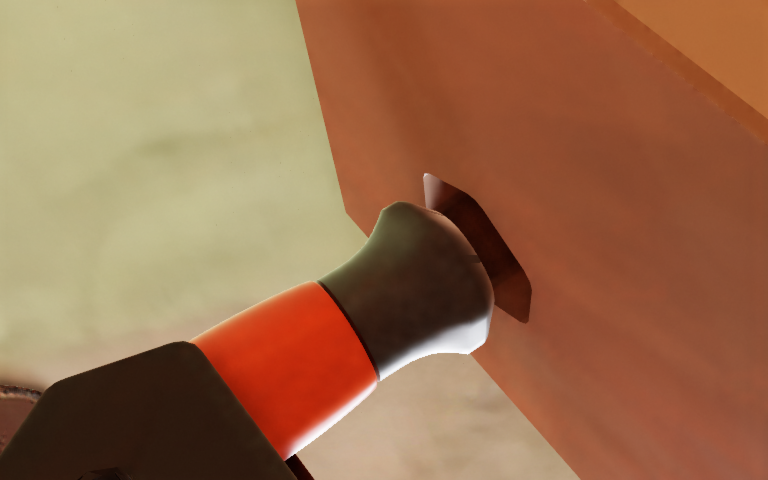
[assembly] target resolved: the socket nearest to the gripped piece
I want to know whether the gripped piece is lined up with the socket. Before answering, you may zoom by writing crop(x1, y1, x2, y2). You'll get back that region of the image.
crop(200, 60, 610, 470)
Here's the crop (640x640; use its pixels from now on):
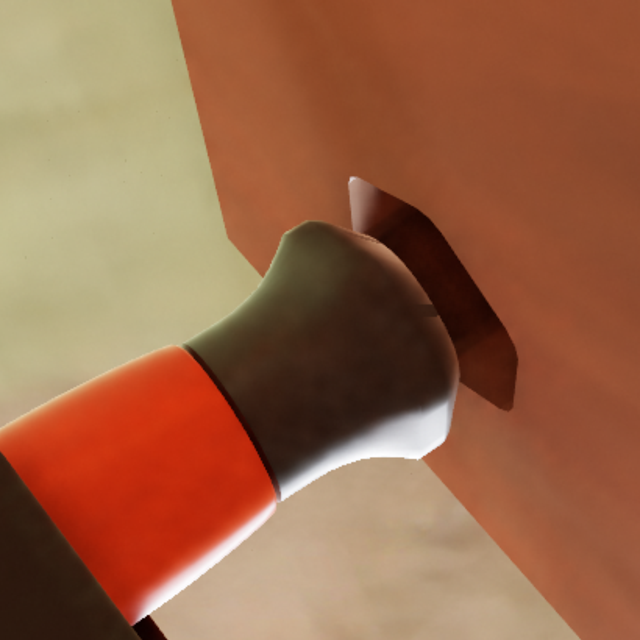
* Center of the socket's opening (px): (429, 294)
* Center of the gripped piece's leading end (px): (409, 310)
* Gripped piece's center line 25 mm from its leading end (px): (88, 512)
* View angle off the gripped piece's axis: 73 degrees
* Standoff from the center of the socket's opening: 2 mm
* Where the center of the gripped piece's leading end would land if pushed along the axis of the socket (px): (429, 295)
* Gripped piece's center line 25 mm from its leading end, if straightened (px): (100, 530)

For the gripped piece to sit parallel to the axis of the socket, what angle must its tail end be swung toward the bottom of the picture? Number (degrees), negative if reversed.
3

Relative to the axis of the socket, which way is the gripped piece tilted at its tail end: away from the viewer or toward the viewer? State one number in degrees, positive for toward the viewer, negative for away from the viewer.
0
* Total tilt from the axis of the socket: 3 degrees
